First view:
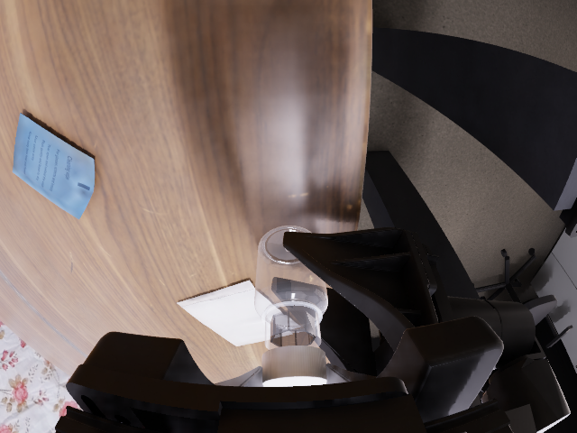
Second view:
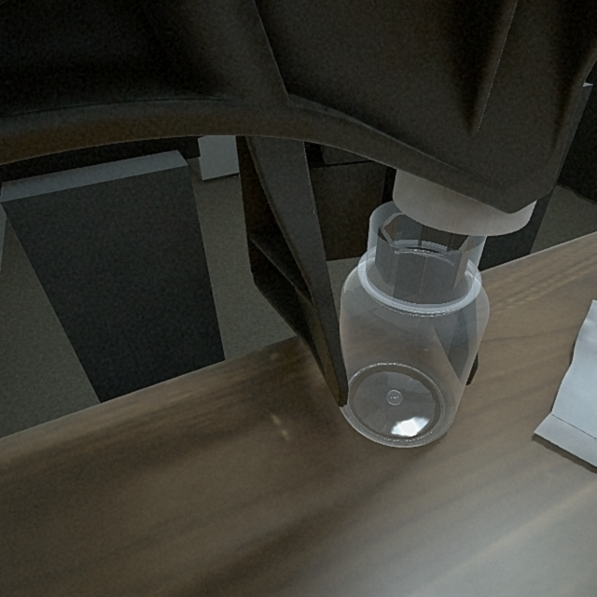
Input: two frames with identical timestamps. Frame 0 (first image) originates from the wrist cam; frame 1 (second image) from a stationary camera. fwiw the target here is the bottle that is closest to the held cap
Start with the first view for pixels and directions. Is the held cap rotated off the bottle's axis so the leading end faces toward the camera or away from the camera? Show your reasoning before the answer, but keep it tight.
Leading end at (293, 356)
10 mm back along its center line: (294, 372)
If it were straight, that would be at (294, 372)
The difference has a component of 0.3 px away from the camera
At about 0.55 px/mm, that's 0.3 / 0.55 = 0.5 mm
Its tail end leans asin(0.5 / 10) = 3° that way, so its leading end points toward the camera
Answer: Toward
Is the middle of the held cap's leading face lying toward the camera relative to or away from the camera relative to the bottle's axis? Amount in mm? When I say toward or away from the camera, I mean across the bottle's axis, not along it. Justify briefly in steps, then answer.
The first view: leading end at (293, 356), bottle at (292, 339)
The second view: leading end at (458, 203), bottle at (425, 231)
Let g be the gap along the axis, d the offset away from the first view's camera, and s the offset to the right in the first view
s ≈ 0.2 mm
In the first view it looks 10.2 mm out along the axis: 0.9 g + 0.44 d = 10.2
In the second view it looks 7.4 mm across the axis (right is positive): 0.75 d - 0.66 s = 7.4
Solving: g = 6.4 mm, d = 10.0 mm
Answer: Away, 10.0 mm
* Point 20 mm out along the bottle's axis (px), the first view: (293, 372)
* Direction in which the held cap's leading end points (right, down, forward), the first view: [-0.03, -0.66, 0.75]
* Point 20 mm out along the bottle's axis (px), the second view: (438, 163)
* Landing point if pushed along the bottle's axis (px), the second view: (454, 223)
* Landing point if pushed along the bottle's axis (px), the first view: (293, 347)
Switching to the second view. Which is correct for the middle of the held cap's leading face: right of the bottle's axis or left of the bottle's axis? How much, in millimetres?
Right, 7.2 mm
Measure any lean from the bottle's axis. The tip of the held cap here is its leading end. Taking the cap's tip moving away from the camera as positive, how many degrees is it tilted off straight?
-2°
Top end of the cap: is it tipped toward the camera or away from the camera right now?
away
